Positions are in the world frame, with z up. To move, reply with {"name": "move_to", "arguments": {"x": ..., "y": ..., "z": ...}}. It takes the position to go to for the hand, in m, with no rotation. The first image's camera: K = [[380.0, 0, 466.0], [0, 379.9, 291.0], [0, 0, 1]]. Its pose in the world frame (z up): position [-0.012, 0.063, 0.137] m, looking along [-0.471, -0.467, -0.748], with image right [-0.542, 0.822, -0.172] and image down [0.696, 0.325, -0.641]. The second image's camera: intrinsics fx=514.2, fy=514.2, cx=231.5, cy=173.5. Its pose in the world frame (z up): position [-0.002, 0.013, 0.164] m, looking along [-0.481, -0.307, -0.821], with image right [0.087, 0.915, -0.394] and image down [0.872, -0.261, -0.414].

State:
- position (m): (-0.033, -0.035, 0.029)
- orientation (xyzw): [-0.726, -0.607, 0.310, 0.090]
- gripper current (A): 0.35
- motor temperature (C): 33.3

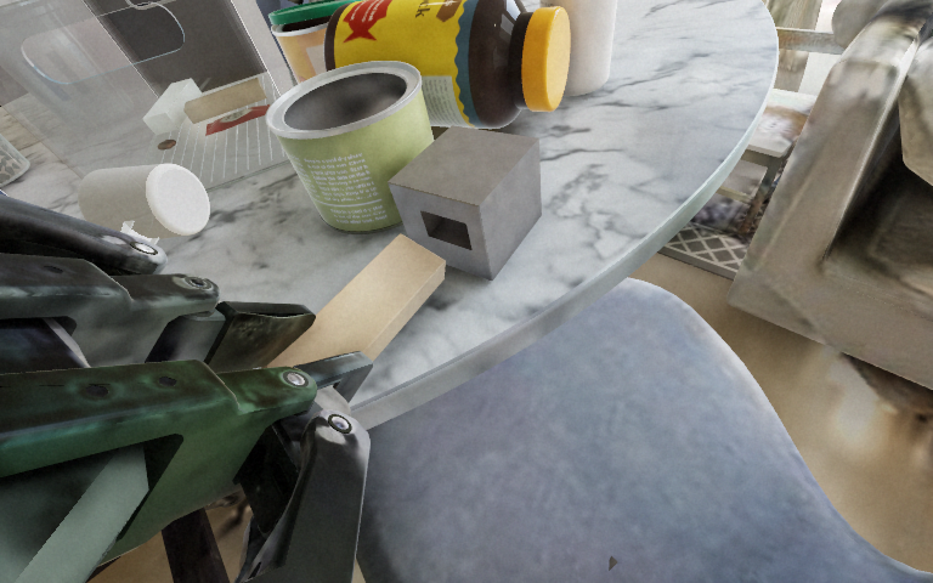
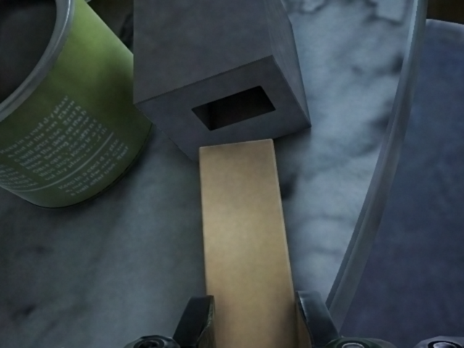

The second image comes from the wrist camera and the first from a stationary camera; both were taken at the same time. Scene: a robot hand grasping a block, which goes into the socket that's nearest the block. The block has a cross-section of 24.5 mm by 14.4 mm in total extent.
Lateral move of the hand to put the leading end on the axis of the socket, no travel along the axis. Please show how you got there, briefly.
Now at (-0.033, -0.035, 0.029)
Move by (0.000, 0.001, 0.001)
x: -0.033 + 0.000 = -0.033
y: -0.035 + 0.001 = -0.034
z: 0.029 + 0.001 = 0.030
Final answer: {"name": "move_to", "arguments": {"x": -0.033, "y": -0.034, "z": 0.030}}

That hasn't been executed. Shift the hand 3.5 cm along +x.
{"name": "move_to", "arguments": {"x": 0.002, "y": -0.035, "z": 0.029}}
